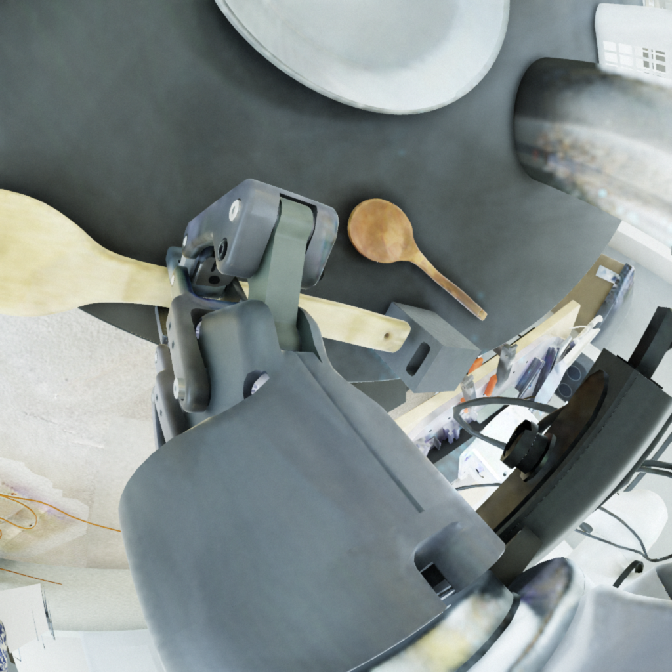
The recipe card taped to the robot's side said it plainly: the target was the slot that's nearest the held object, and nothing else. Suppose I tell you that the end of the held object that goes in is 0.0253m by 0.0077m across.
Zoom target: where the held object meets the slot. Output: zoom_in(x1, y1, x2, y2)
zoom_in(310, 210, 480, 380)
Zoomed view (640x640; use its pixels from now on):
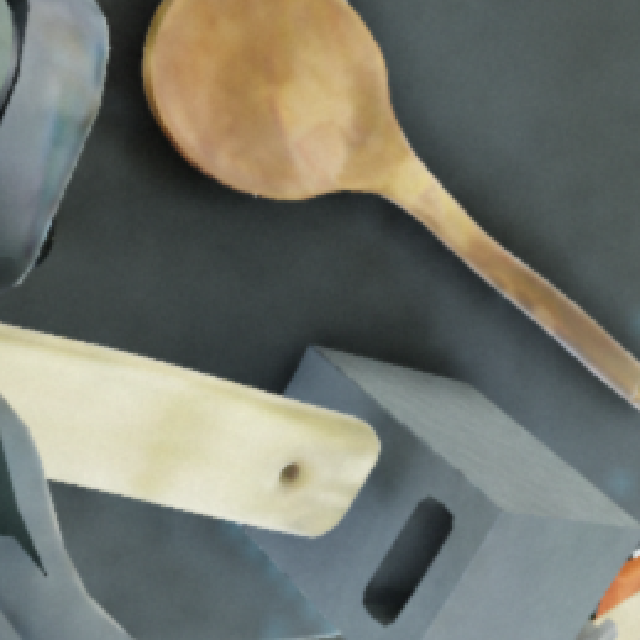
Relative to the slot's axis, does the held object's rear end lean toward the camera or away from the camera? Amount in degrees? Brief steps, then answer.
Leading end at [353, 482]
50 mm back along its center line: [142, 437]
If it were straight, that would be at [153, 456]
The difference has a component of 13.3 px away from the camera
At about 3.89 px/mm, that's 13.3 / 3.89 = 3.4 mm
Its rear end leans asin(3.4 / 50) = 4° that way, so its leading end points toward the camera
Answer: away, 4°
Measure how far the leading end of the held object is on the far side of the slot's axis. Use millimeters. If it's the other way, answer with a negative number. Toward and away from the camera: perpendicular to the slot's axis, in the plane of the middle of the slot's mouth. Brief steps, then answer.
Leading end at [353, 482], slot at [407, 561]
Gap along the axis ≈ 15.1 mm
Pushed straight in, it lands at [403, 489]
Its miss has a component of 11.5 px away from the camera
Scale that way ≈ 3.94 px/mm
Offset = 11.5 / 3.94 = 2.9 mm
Answer: 2.9
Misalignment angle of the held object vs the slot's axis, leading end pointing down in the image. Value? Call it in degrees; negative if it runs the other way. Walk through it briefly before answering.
Leading end at [353, 482]
50 mm back along its center line: [142, 437]
If it were straight, that would be at [153, 456]
The difference has a component of 18.4 px up in the image
At about 6.09 px/mm, that's 18.4 / 6.09 = 3.0 mm
Its rear end leans asin(3.0 / 50) = 3° that way, so its leading end points down in the image
Answer: 3
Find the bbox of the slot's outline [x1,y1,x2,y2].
[363, 496, 452, 625]
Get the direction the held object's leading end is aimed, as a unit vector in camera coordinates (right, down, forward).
[0.82, 0.15, 0.55]
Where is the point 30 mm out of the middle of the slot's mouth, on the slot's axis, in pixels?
[304, 554]
